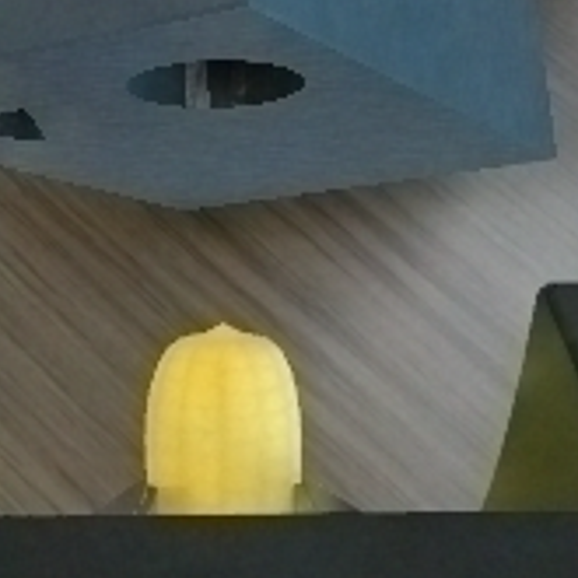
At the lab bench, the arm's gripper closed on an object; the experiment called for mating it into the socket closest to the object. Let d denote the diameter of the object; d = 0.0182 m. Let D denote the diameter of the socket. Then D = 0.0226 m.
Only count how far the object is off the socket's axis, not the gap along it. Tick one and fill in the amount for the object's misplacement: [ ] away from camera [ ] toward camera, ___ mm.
Away from camera, 3 mm
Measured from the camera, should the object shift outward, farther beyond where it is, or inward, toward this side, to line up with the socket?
Inward
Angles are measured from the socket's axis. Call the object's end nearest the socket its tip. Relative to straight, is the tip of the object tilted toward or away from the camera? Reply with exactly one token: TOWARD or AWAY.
TOWARD
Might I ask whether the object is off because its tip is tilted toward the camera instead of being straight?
Yes
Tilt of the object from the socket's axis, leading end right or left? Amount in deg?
Right, 1°
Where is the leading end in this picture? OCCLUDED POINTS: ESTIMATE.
(222, 322)
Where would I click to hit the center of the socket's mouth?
(215, 85)
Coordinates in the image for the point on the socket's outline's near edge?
(214, 60)
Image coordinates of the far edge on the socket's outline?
(216, 107)
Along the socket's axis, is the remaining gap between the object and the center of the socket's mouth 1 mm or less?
No
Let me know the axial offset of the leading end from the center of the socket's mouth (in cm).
2.8 cm
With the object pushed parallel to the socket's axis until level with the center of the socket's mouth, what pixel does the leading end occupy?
(216, 91)
